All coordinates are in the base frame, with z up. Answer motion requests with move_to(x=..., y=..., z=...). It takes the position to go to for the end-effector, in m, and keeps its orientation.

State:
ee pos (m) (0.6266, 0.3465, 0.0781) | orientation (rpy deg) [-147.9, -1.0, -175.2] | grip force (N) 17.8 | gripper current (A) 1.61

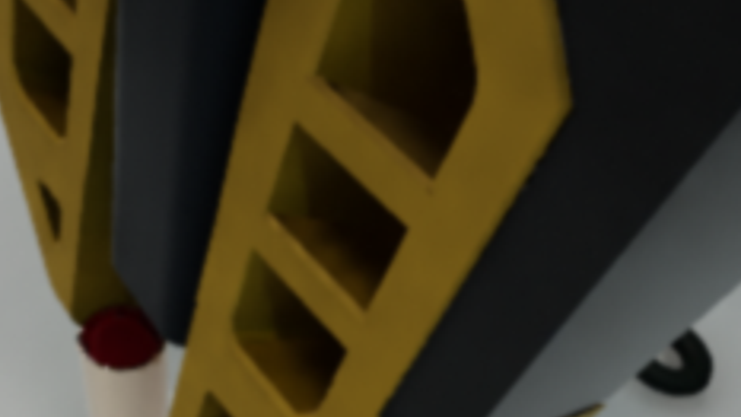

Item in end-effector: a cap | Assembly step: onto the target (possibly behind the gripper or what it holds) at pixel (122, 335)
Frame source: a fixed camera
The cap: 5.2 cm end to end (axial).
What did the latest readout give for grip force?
17.8 N
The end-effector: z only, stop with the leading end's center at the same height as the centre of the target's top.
move_to(x=0.6266, y=0.3465, z=0.0695)
